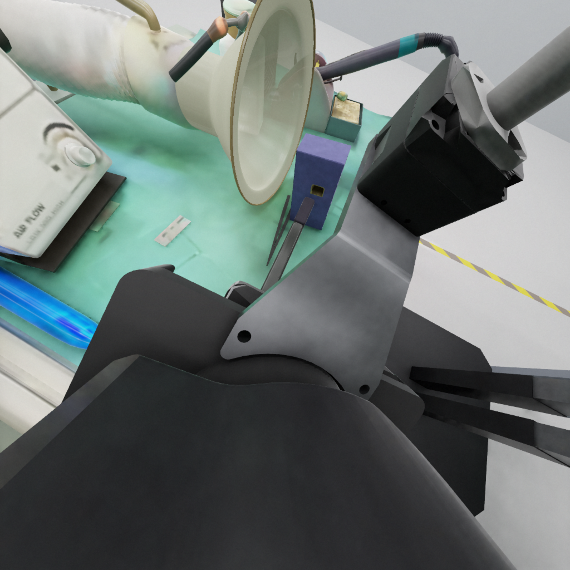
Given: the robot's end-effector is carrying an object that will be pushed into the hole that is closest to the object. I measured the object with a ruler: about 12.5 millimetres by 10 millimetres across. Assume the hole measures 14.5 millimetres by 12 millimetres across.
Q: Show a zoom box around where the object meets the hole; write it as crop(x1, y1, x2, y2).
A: crop(240, 150, 340, 250)
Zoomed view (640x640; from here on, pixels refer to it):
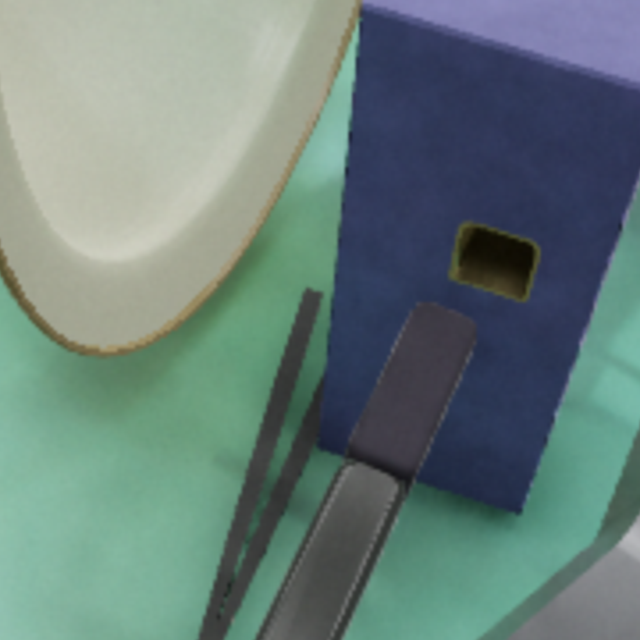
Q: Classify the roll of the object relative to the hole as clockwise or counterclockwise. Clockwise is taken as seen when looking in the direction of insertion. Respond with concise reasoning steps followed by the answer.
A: Across its leading end, its midline runs from x=415, y=313 to x=474, y=340
Matched to the hole, that would run from x=414, y=317 to x=475, y=337
So it's rolled about 7° clockwise
So: clockwise
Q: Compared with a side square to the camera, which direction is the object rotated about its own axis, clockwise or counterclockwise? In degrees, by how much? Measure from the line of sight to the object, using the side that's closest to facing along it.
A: 4° counterclockwise
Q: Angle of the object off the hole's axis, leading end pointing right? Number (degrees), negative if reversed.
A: 1
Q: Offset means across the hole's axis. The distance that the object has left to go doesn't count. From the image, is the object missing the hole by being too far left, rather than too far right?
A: Yes
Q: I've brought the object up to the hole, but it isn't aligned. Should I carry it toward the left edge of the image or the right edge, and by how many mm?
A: The right edge, 3.5 mm
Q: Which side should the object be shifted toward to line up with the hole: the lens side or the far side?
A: the far side
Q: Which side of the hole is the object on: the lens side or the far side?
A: the lens side
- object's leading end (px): x=444, y=327
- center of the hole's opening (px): x=494, y=261
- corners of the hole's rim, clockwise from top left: x=463, y=222, x=538, y=245, x=523, y=299, x=452, y=277
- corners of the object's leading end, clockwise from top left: x=422, y=292, x=483, y=318, x=466, y=360, x=408, y=334
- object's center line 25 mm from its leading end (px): x=398, y=425
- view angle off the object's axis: 42°
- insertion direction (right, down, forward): [0.35, -0.86, 0.37]
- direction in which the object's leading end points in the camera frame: [0.37, -0.85, 0.38]
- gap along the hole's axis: 24.3 mm
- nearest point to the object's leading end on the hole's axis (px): x=455, y=350
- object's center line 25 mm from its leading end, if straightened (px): x=400, y=427
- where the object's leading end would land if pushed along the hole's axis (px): x=484, y=237
